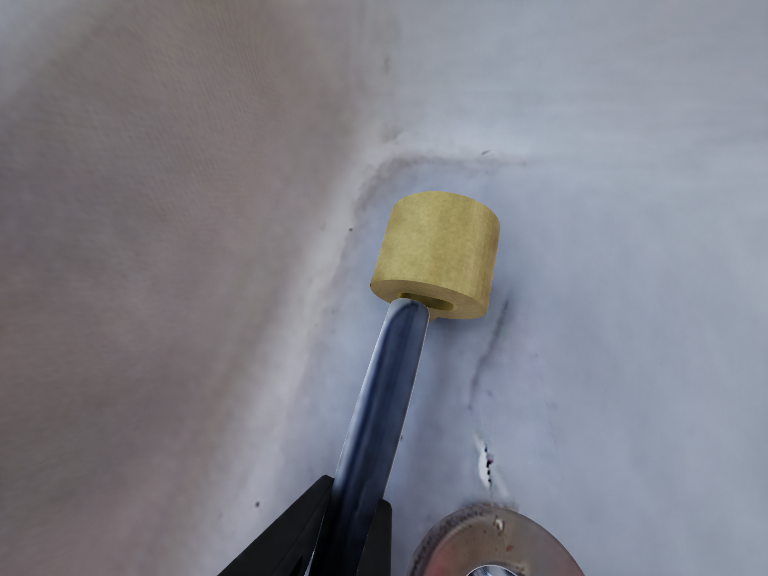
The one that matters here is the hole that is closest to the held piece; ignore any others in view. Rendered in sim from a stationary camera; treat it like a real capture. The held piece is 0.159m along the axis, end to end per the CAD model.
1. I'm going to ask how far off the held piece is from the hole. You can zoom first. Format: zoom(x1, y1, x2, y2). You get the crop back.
zoom(310, 240, 580, 510)
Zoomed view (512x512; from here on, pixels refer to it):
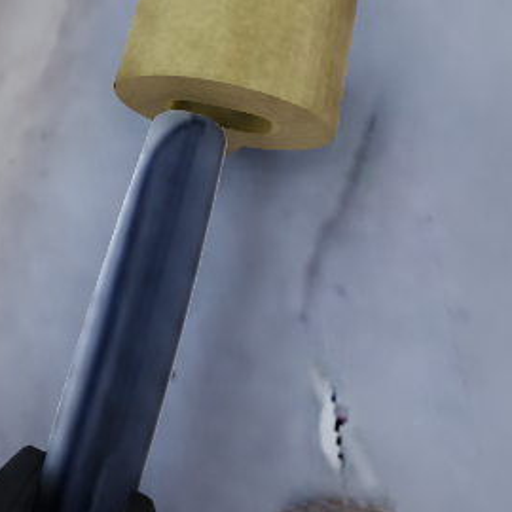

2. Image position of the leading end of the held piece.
(194, 114)

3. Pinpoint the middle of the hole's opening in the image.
(219, 117)

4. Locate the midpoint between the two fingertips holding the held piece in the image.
(83, 497)

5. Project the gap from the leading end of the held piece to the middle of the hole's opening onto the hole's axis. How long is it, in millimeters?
1.5 mm

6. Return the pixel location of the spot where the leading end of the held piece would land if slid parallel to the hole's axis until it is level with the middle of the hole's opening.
(196, 106)

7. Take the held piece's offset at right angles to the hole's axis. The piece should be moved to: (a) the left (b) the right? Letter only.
b

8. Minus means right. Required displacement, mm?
-4.0 mm

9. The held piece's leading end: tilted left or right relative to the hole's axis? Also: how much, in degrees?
right, 3°

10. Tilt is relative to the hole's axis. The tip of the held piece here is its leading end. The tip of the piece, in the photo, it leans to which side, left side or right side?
right

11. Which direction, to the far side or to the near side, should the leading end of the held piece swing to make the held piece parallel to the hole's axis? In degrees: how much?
far side, 2°

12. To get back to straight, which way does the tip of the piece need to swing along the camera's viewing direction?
Away from the camera
